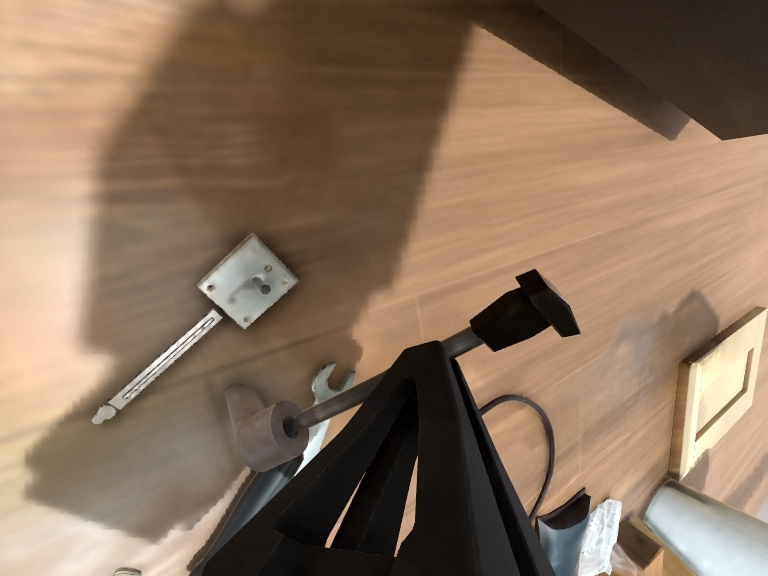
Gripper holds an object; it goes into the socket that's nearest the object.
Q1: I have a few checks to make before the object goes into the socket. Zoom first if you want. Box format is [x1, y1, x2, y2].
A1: [250, 370, 350, 470]
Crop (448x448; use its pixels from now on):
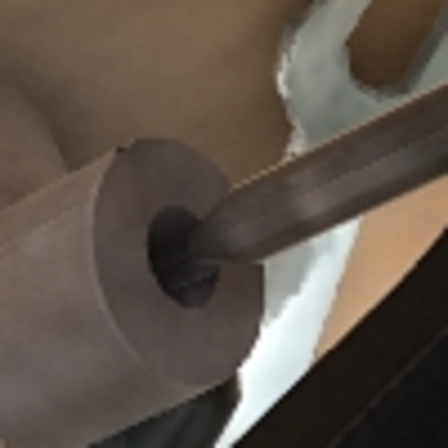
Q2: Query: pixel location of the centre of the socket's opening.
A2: (183, 256)
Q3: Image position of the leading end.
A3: (200, 247)
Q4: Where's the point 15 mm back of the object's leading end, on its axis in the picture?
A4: (326, 183)
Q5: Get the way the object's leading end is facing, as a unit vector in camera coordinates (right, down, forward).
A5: [-0.80, 0.49, 0.33]
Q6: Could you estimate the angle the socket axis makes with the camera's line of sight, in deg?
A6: 51
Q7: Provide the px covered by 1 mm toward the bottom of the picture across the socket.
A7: 11.7
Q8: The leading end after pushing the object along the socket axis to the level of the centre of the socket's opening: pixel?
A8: (183, 256)
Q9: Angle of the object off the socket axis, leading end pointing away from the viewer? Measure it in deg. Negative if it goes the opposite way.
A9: 4
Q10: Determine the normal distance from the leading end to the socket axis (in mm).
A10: 0.1
